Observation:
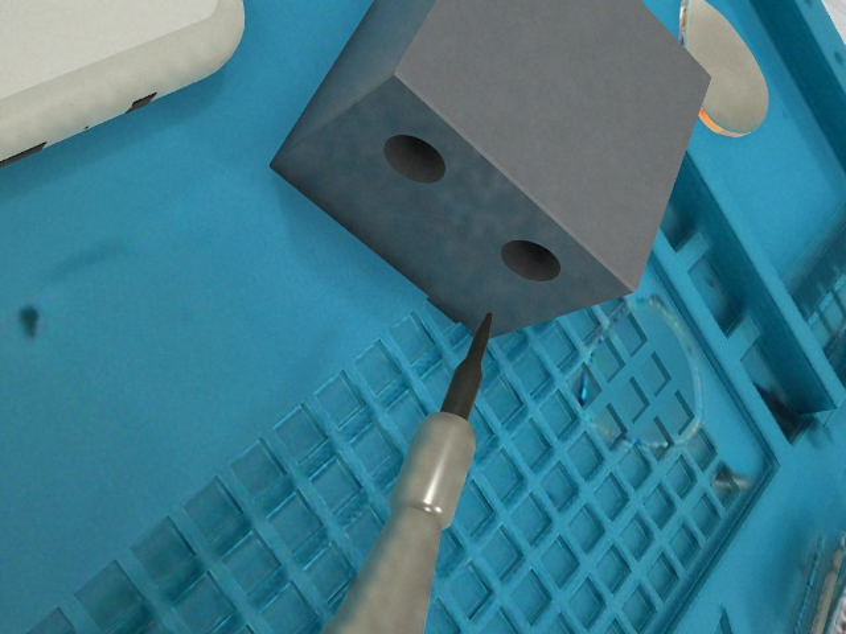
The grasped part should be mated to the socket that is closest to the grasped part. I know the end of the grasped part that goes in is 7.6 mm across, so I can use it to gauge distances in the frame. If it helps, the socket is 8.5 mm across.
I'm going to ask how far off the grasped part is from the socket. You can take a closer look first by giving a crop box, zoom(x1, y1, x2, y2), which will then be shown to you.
zoom(360, 180, 670, 490)
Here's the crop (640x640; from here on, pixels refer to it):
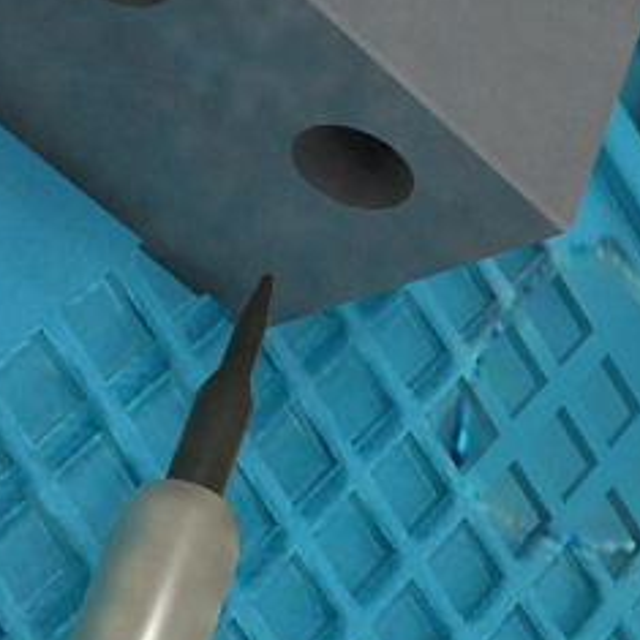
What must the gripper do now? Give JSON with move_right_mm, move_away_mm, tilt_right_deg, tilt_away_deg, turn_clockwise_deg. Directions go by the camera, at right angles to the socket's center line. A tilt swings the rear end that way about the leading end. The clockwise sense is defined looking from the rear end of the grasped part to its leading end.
{"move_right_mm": 2.1, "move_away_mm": -2.1, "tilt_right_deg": -3, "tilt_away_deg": 5, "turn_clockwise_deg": 0}
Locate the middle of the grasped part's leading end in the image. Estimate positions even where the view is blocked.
(268, 277)
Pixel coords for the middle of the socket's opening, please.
(351, 167)
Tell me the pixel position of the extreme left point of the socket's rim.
(292, 142)
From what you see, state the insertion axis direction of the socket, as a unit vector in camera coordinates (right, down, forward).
[0.38, -0.78, 0.49]
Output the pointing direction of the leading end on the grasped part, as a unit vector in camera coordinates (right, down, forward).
[0.31, -0.76, 0.57]
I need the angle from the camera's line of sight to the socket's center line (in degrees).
55
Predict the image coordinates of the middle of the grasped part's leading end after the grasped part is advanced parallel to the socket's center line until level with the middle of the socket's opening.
(314, 172)
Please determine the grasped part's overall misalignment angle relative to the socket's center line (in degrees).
6
